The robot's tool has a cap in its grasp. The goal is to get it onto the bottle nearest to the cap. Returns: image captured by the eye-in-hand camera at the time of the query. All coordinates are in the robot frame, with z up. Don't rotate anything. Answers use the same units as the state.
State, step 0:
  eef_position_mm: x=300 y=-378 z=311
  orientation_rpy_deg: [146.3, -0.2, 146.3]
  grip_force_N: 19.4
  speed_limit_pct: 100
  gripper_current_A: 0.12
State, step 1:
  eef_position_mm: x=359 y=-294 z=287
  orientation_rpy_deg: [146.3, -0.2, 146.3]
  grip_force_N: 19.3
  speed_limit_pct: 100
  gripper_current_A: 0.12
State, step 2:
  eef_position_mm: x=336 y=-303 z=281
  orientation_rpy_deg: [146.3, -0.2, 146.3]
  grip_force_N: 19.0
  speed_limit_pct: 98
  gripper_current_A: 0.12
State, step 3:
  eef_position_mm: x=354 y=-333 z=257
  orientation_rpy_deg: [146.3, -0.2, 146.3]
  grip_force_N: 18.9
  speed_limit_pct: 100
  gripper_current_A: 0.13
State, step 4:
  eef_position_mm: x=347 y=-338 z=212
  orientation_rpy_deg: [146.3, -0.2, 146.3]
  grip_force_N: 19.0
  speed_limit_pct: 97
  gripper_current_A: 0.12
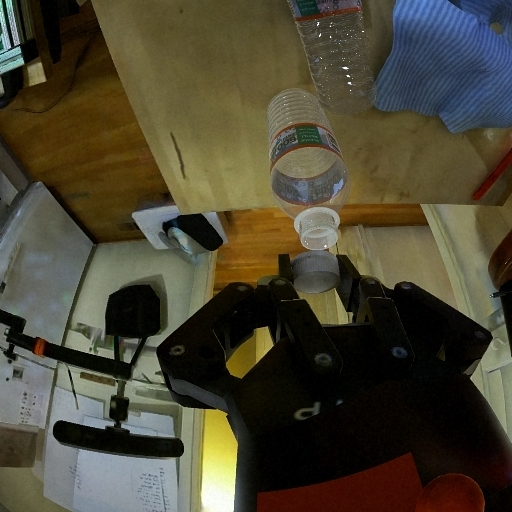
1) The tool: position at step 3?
x=354 y=-333 z=257
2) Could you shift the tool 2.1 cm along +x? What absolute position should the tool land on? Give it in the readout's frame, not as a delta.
x=368 y=-338 z=212
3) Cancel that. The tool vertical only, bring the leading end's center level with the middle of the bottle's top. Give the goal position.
x=347 y=-338 z=196
